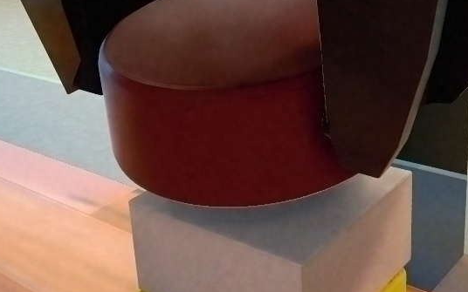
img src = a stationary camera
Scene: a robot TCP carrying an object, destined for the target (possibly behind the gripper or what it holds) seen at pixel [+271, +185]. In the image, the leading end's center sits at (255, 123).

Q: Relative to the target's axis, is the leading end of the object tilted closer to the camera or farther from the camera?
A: Farther
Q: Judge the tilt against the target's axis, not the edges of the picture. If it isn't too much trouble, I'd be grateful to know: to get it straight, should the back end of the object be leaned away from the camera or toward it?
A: Away
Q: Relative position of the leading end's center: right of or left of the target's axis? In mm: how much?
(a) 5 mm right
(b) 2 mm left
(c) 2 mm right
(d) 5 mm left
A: b
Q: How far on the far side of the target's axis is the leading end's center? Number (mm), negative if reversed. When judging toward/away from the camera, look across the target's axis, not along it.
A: 3
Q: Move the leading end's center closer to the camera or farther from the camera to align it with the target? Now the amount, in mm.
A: Closer, 3 mm
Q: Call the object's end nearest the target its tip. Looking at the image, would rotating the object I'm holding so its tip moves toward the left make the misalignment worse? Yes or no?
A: No
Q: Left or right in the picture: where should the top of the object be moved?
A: Right
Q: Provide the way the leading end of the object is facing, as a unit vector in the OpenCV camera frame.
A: [0.17, 0.88, 0.44]
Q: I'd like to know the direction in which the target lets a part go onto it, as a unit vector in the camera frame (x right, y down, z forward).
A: [0.08, 0.95, 0.30]
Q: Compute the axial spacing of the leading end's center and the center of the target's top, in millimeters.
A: 8 mm
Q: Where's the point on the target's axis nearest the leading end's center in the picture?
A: (268, 131)
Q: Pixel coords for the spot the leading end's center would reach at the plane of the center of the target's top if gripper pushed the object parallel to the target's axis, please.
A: (258, 176)
